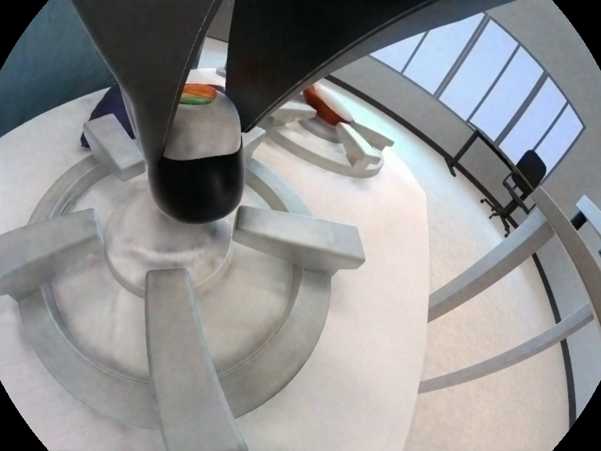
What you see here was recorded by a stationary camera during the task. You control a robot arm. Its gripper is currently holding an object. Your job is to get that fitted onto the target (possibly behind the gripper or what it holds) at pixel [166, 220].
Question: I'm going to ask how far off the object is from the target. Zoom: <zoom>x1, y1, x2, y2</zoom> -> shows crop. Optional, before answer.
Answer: <zoom>30, 10, 340, 320</zoom>
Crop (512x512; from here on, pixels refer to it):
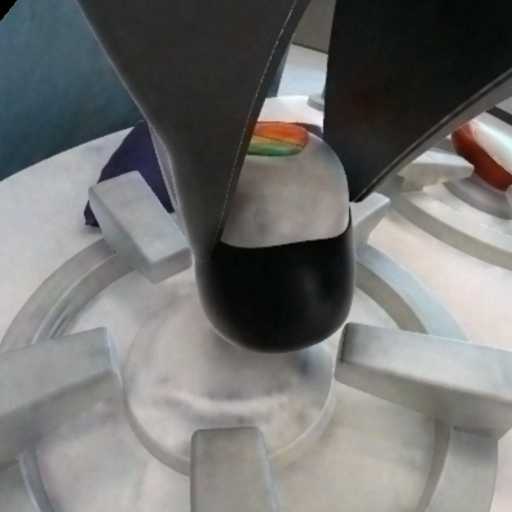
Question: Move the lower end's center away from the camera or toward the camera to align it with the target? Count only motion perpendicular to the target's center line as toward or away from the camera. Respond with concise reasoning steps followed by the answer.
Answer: Lower end at [273, 290], target at [226, 347]
Gap along the axis ≈ 13.2 mm
Pushed straight on, it lands at [269, 336]
Its miss has a component of 11.3 px away from the camera
Scale that way ≈ 3.62 px/mm
Offset = 11.3 / 3.62 = 3.1 mm
=> toward
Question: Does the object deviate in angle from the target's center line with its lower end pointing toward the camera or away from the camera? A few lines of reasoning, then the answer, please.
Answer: Lower end at [273, 290]
20 mm back along its center line: [278, 195]
If it were straight, that would be at [286, 199]
The difference has a component of 3.8 px away from the camera
At about 2.95 px/mm, that's 3.8 / 2.95 = 1.3 mm
Its tail end leans asin(1.3 / 20) = 4° that way, so its lower end points toward the camera
=> toward
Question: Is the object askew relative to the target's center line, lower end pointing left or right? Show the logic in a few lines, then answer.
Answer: Lower end at [273, 290]
20 mm back along its center line: [278, 195]
If it were straight, that would be at [286, 199]
The difference has a component of 8.1 px left
At about 6.02 px/mm, that's 8.1 / 6.02 = 1.3 mm
Its tail end leans asin(1.3 / 20) = 4° that way, so its lower end points right
=> right
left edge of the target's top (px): [146, 347]
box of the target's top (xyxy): [147, 290, 307, 423]
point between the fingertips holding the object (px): [266, 197]
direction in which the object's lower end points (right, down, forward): [-0.30, 0.67, 0.68]
